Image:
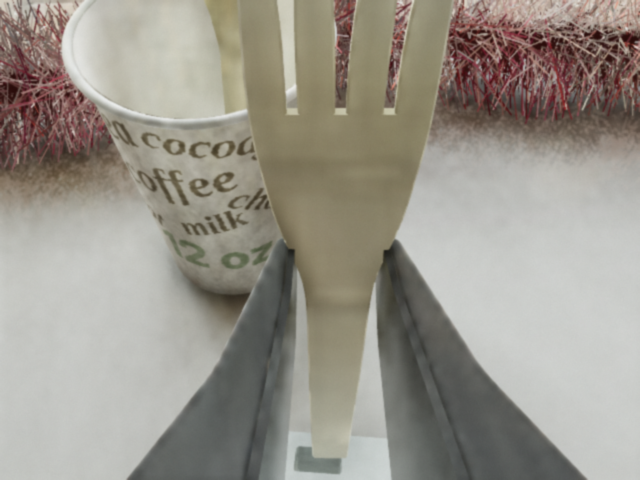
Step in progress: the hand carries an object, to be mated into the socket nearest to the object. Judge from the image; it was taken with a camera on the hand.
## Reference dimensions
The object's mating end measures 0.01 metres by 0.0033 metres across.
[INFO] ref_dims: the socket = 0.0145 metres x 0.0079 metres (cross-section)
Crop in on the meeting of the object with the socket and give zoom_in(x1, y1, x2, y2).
zoom_in(230, 330, 380, 480)
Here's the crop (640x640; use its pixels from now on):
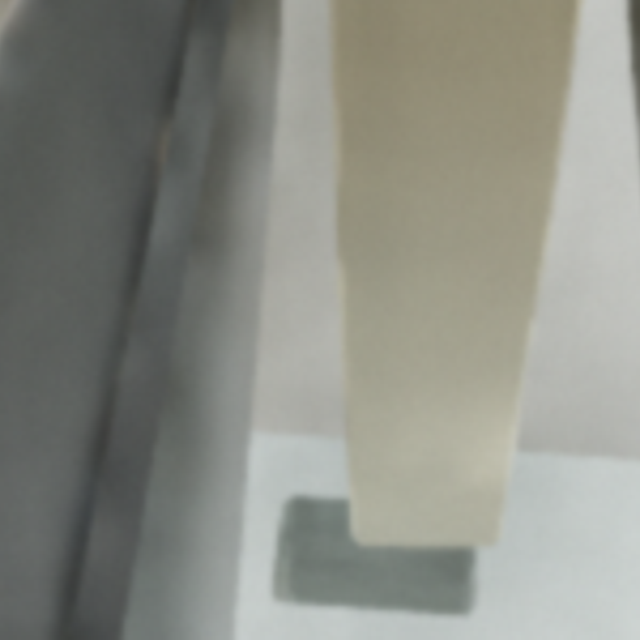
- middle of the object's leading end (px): [426, 522]
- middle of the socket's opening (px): [376, 553]
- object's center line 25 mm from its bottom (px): [432, 389]
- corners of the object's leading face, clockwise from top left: [352, 498], [500, 498], [501, 547], [352, 546]
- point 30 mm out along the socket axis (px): [376, 397]
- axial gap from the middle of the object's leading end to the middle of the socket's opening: 0.020 m
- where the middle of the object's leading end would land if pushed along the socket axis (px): [422, 619]
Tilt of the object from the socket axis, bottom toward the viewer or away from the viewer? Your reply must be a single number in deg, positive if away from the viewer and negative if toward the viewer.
2
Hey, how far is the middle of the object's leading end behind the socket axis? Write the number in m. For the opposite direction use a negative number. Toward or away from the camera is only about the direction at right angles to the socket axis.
-0.005
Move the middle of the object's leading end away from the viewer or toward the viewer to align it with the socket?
away
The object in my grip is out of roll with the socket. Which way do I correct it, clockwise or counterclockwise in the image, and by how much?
Clockwise, by 4°.
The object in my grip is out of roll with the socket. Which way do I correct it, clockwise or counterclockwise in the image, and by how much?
Clockwise, by 4°.
